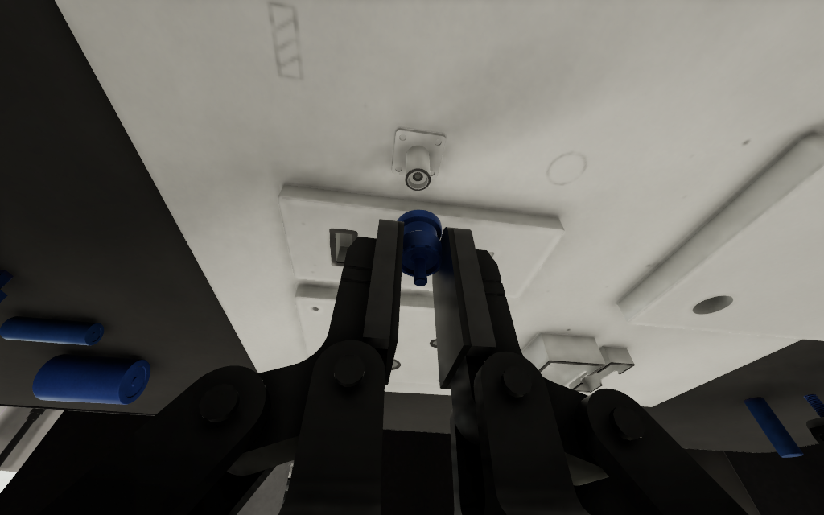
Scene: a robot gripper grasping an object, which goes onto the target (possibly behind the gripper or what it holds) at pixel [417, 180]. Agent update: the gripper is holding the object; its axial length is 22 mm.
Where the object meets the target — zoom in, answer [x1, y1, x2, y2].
[320, 130, 510, 320]
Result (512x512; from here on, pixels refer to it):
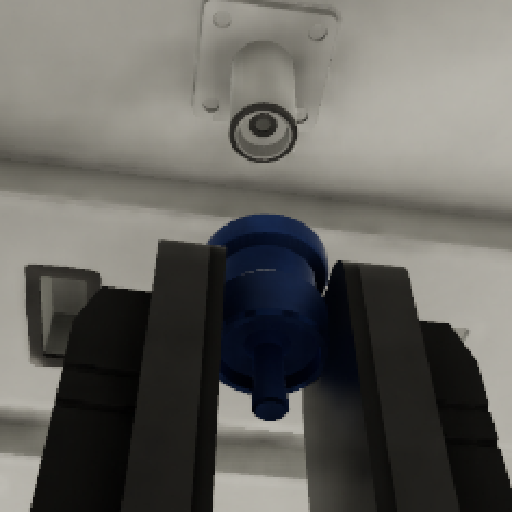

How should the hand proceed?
Shift the object 7 mm closer to the camera. Then slide it straight on.

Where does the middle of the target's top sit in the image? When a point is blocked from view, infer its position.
(263, 135)

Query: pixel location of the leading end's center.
(264, 260)

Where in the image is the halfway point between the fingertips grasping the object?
(267, 362)

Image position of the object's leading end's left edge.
(202, 261)

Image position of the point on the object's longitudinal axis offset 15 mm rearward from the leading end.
(266, 355)

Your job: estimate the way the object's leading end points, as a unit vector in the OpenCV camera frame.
[0.00, -0.72, 0.69]

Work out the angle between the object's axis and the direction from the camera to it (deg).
40.9

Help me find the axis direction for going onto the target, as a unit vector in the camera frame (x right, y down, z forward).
[0.01, -0.74, 0.68]

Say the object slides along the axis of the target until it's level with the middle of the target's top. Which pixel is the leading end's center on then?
(263, 184)

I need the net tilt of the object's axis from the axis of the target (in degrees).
1.1
